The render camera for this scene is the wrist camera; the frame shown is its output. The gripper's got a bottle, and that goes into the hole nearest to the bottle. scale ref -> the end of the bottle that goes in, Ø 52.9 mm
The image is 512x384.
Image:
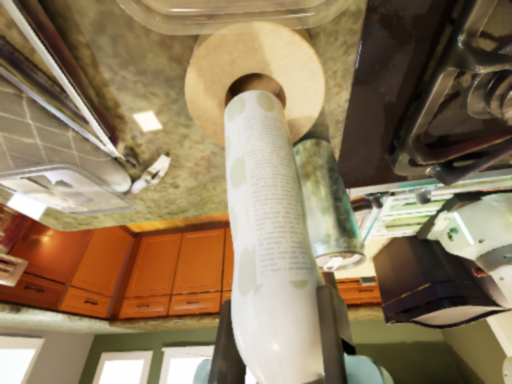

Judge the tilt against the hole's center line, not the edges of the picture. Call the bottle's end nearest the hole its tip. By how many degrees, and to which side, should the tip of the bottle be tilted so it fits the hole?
3° to the right
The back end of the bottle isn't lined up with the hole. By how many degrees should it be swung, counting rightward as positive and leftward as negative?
-3°
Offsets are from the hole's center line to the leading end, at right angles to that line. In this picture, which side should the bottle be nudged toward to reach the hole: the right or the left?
It should be nudged toward the right.
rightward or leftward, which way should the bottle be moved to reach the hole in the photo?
rightward
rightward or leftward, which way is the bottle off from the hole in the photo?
leftward
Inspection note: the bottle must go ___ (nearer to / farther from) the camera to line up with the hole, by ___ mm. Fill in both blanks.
Nearer to, 7.8 mm
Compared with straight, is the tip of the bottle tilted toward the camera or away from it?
The tip is tilted 5° toward the camera.
